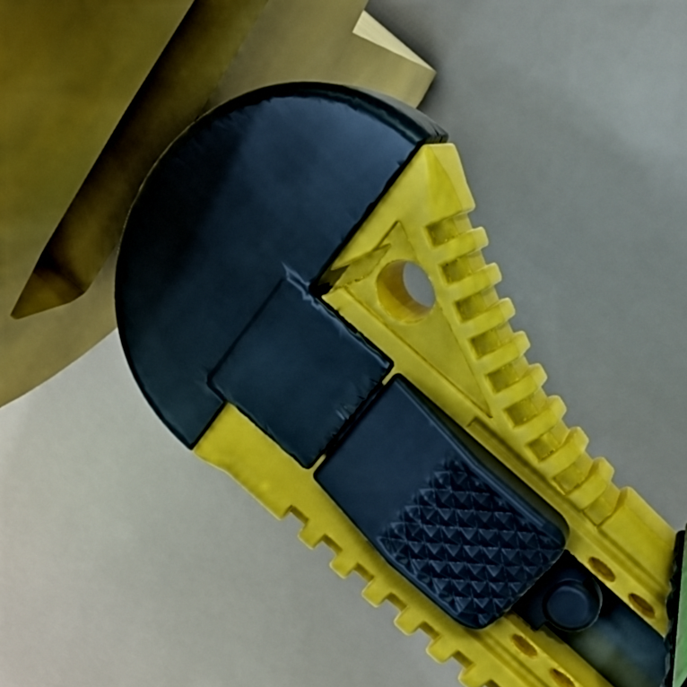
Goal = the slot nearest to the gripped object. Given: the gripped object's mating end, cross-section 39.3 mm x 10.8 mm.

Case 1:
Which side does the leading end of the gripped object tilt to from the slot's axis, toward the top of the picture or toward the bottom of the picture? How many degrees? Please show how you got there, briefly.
Leading end at (168, 168)
50 mm back along its center line: (558, 513)
If it were straight, that would be at (565, 502)
The difference has a component of 12.3 px toward the bottom of the picture
At about 10.34 px/mm, that's 12.3 / 10.34 = 1.2 mm
Its tail end leans asin(1.2 / 50) = 1° that way, so its leading end points toward the top of the picture
Answer: 1° up
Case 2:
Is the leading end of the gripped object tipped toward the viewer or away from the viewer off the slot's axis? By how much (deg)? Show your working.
If it were straight, the gripped object would be seen about 71° from end-on
It's seen about 70° from end-on
Its tail end leans 71 - 70 = 1° toward the viewer, so its leading end points away from the viewer
Answer: 1° away
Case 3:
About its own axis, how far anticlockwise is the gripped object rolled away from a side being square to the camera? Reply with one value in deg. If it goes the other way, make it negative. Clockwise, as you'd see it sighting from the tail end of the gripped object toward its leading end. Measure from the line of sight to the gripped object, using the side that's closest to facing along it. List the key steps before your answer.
Across its leading end, its midline runs from (126, 233) to (213, 100)
Square to the camera, that would run from (113, 232) to (223, 105)
So it's rolled about 20° anticlockwise
Answer: +20
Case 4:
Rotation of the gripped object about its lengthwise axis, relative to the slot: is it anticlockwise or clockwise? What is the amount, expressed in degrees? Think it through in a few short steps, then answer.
Across its leading end, its midline runs from (126, 233) to (213, 100)
Matched to the slot, that would run from (126, 233) to (212, 100)
So it's rolled about 1° clockwise
Answer: 1° clockwise
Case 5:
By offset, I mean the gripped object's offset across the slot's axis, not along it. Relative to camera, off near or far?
Far
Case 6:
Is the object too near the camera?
No
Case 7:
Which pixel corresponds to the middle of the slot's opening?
(154, 128)
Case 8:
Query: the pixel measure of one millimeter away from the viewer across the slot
4.3
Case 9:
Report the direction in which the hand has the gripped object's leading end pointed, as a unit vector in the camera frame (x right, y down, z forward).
[-0.75, -0.66, 0.00]
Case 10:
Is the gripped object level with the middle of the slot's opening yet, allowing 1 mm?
yes
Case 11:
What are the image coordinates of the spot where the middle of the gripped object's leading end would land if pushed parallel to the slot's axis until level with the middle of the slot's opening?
(167, 167)
